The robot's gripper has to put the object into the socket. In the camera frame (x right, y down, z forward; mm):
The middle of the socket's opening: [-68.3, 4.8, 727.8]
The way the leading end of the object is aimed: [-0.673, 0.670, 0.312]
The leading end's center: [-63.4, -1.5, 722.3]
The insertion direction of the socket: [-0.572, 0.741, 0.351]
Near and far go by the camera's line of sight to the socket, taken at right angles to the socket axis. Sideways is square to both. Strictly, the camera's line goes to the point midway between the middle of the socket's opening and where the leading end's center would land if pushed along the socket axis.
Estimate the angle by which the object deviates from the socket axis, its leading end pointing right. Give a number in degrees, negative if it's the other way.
-7
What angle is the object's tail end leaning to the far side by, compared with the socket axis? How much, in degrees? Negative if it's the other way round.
2
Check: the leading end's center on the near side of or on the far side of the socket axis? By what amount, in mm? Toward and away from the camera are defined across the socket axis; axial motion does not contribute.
Near side, 2 mm
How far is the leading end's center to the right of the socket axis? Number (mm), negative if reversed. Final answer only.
0
